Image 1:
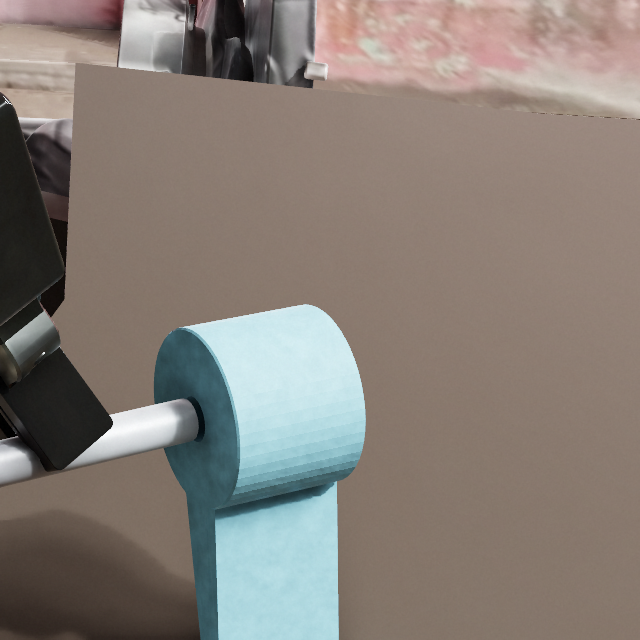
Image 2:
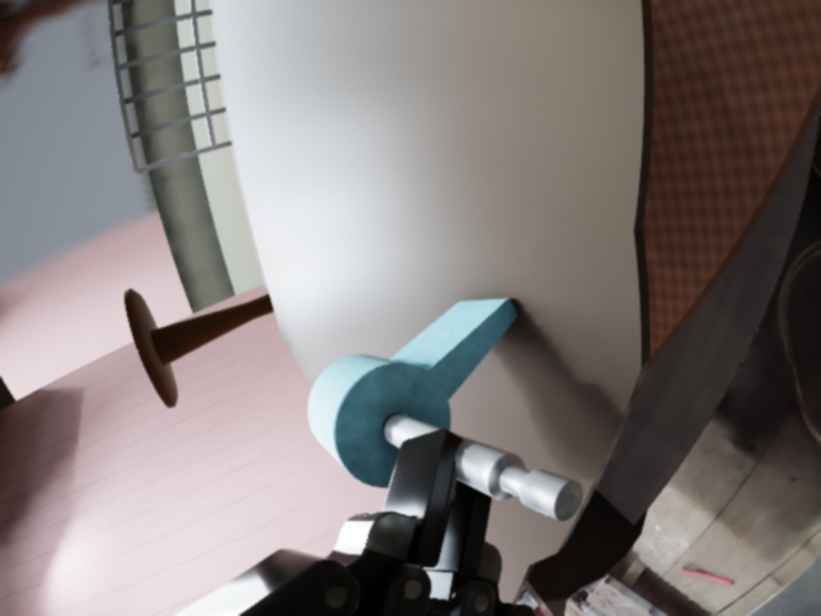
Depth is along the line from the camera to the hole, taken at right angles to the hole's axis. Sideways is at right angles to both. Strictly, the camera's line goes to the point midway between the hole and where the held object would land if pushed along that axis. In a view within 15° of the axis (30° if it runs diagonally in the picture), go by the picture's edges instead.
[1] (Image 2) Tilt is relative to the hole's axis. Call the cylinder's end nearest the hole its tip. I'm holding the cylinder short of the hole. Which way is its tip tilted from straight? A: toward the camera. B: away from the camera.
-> B
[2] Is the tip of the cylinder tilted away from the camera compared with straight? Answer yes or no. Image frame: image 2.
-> yes
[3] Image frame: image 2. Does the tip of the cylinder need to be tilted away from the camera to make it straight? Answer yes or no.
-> no
